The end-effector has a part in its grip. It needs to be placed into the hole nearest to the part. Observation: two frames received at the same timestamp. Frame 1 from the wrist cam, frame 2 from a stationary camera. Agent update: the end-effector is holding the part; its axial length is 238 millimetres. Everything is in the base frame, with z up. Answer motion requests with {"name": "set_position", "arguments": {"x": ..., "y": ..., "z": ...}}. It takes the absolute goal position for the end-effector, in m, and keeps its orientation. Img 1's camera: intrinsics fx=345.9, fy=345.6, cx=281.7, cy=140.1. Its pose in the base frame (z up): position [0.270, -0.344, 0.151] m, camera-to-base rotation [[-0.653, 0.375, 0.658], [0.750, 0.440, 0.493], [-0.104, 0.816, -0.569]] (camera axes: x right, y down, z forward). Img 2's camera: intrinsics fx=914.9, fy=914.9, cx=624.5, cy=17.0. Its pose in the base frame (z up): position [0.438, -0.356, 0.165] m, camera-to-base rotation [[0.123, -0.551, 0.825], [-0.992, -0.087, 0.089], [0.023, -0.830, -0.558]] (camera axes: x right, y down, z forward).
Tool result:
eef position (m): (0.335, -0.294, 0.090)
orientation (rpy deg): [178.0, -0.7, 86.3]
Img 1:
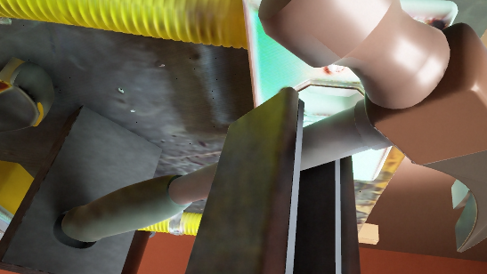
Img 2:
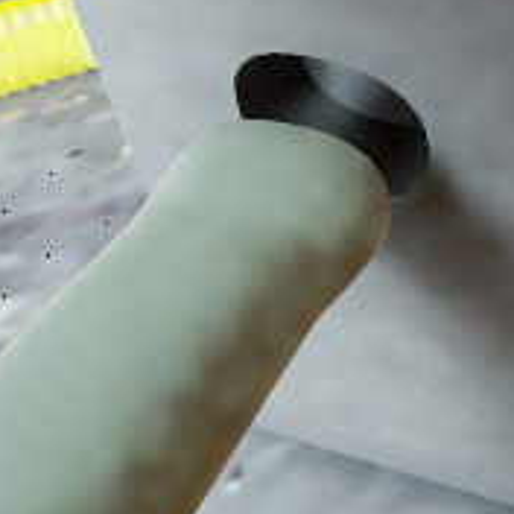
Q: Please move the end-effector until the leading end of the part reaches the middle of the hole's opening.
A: {"name": "set_position", "arguments": {"x": 0.344, "y": -0.294, "z": 0.091}}
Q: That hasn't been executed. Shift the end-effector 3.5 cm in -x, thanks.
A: {"name": "set_position", "arguments": {"x": 0.300, "y": -0.294, "z": 0.090}}
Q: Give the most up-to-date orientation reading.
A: [178.0, -0.7, 86.3]
